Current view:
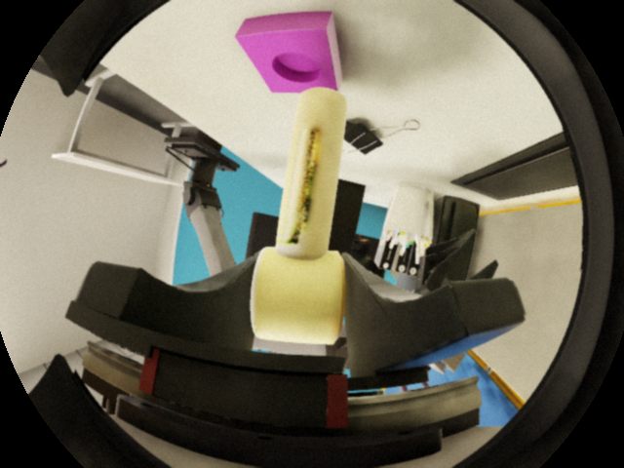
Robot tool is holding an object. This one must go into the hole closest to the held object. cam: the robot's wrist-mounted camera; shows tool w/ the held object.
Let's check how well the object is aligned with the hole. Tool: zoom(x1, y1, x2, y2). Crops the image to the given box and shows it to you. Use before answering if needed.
zoom(180, 50, 500, 370)
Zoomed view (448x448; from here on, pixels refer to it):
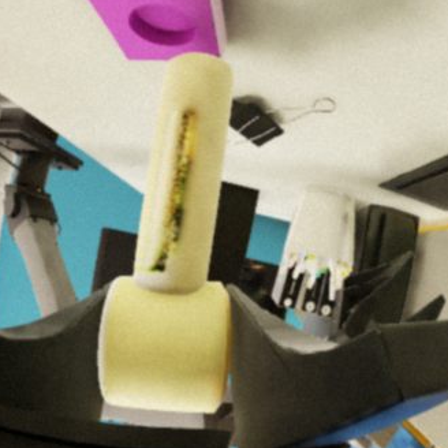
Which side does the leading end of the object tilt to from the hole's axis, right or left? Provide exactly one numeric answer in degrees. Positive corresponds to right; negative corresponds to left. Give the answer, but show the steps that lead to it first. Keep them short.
Leading end at (199, 66)
50 mm back along its center line: (189, 170)
If it were straight, that would be at (175, 166)
The difference has a component of 14.7 px right
At about 2.39 px/mm, that's 14.7 / 2.39 = 6.2 mm
Its tail end leans asin(6.2 / 50) = 7° that way, so its leading end points left
So: -7
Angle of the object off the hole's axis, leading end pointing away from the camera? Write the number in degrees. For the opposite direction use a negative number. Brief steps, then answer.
Leading end at (199, 66)
50 mm back along its center line: (189, 170)
If it were straight, that would be at (175, 166)
The difference has a component of 1.6 px farther from the camera
At about 0.62 px/mm, that's 1.6 / 0.62 = 2.6 mm
Its tail end leans asin(2.6 / 50) = 3° that way, so its leading end points closer to the camera
So: -3
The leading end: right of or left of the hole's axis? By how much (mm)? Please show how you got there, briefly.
Leading end at (199, 66), hole at (162, 26)
Gap along the axis ≈ 24.1 mm
Pushed straight in, it lands at (209, 28)
Its miss has a component of 46.0 px right
Scale that way ≈ 2.04 px/mm
Offset = 46.0 / 2.04 = 22.5 mm
So: right, 22.5 mm
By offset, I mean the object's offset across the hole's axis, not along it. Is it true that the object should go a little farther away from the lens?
Yes
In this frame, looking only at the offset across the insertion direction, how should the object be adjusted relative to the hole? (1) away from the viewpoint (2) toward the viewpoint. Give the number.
1
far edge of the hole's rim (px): (158, 44)
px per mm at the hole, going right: 2.0
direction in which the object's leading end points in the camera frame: [0.10, -0.99, -0.11]
